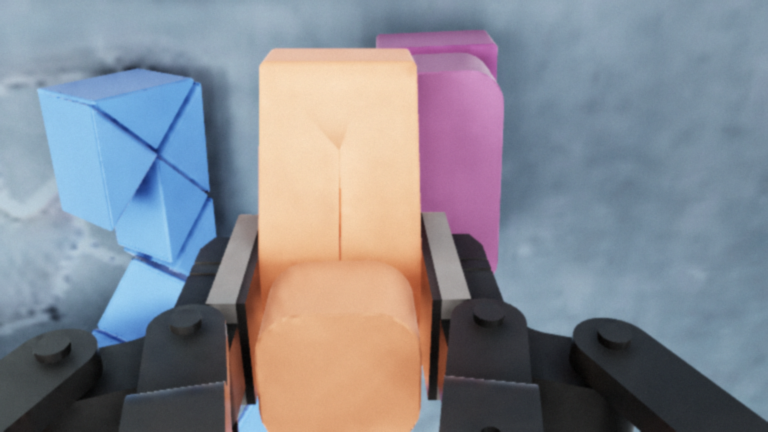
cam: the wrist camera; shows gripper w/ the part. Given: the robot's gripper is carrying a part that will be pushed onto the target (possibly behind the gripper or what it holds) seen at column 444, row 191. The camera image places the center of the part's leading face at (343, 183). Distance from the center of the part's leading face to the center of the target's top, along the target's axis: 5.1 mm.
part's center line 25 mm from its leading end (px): (341, 225)
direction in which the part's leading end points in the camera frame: [-0.04, -0.38, 0.92]
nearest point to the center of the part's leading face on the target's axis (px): (446, 200)
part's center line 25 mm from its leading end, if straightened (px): (338, 232)
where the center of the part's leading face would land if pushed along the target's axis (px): (344, 175)
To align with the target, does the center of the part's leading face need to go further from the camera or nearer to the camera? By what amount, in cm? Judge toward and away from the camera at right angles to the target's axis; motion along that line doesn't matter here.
0.62 cm further
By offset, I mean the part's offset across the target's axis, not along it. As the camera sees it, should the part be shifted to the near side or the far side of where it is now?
the far side
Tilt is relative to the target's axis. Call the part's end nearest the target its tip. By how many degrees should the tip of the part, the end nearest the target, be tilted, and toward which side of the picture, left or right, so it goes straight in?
2° to the right
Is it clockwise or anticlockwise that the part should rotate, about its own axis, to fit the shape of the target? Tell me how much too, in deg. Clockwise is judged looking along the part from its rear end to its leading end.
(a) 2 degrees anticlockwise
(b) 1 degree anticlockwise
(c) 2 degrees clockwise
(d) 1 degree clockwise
a
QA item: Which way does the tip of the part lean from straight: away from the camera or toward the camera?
The tip leans 4° away from the camera.
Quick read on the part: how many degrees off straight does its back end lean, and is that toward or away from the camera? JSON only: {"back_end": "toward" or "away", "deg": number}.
{"back_end": "toward", "deg": 4}
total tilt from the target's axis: 4 degrees
